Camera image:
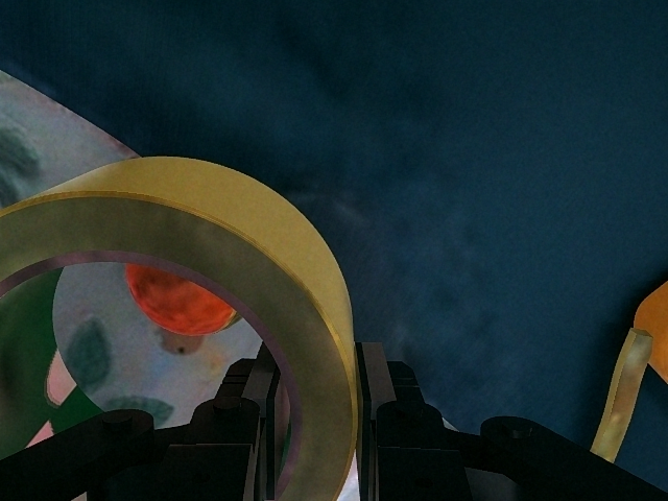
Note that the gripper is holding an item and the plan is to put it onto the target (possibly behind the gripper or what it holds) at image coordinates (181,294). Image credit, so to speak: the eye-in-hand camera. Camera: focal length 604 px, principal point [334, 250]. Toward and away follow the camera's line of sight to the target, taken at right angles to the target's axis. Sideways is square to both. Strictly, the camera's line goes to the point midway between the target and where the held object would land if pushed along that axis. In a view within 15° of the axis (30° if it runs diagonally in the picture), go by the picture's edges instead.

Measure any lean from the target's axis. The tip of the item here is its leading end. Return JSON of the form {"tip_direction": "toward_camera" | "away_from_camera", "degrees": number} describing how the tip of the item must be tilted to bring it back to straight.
{"tip_direction": "toward_camera", "degrees": 3}
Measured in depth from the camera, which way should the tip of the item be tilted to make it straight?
Toward the camera
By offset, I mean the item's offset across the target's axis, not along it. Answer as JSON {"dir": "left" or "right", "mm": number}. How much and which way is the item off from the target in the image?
{"dir": "right", "mm": 4}
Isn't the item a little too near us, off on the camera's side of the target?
No
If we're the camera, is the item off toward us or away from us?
away from us
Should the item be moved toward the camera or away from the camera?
toward the camera
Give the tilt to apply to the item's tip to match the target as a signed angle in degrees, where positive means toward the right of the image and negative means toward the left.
-2°
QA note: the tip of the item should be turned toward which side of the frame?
Left
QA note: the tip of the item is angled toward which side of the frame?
Right
